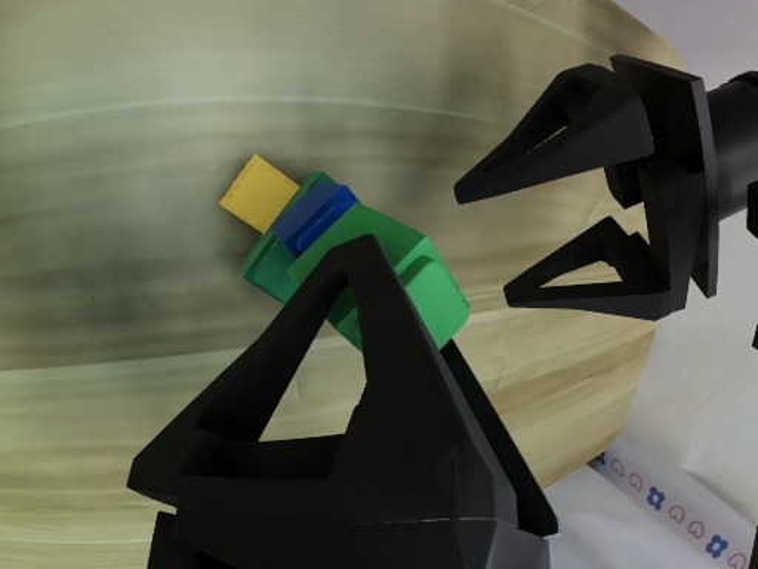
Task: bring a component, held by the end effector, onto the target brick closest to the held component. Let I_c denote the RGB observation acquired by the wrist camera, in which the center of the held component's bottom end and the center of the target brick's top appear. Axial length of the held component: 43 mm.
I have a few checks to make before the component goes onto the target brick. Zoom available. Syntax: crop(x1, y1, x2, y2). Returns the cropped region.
crop(240, 130, 430, 320)
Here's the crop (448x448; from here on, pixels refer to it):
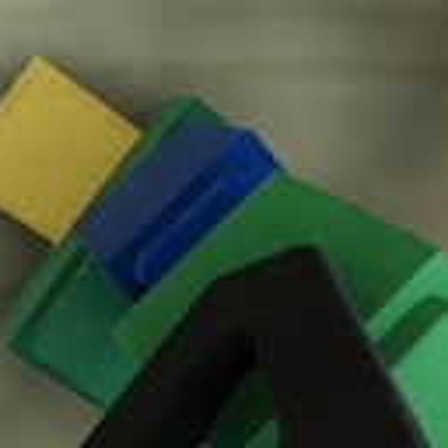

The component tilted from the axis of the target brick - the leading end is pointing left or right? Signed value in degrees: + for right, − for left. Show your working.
Leading end at (256, 318)
10 mm back along its center line: (288, 344)
If it were straight, that would be at (280, 336)
The difference has a component of 8.0 px right
At about 6.95 px/mm, that's 8.0 / 6.95 = 1.2 mm
Its rear end leans asin(1.2 / 10) = 7° that way, so its leading end points left
Answer: -7

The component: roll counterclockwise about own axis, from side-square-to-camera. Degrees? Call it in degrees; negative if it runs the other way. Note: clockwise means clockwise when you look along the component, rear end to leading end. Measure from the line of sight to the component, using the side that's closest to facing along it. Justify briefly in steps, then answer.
Across its leading end, its midline runs from (178, 395) to (333, 242)
Square to the camera, that would run from (187, 402) to (325, 233)
So it's rolled about 7° clockwise
Answer: -7

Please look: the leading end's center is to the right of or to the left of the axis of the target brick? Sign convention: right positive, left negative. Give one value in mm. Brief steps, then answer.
Leading end at (256, 318), target brick at (249, 273)
Gap along the axis ≈ 11.3 mm
Pushed straight on, it lands at (232, 299)
Its miss has a component of 17.9 px left
Scale that way ≈ 6.11 px/mm
Offset = 17.9 / 6.11 = 2.9 mm
Answer: -2.9

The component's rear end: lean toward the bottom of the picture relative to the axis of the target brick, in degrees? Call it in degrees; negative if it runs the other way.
7

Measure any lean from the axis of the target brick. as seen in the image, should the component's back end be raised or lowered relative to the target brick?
it should be raised.

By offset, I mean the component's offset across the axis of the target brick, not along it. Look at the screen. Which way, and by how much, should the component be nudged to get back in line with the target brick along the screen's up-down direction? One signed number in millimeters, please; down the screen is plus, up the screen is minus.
-4.0 mm
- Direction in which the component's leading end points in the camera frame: [-0.50, -0.40, 0.77]
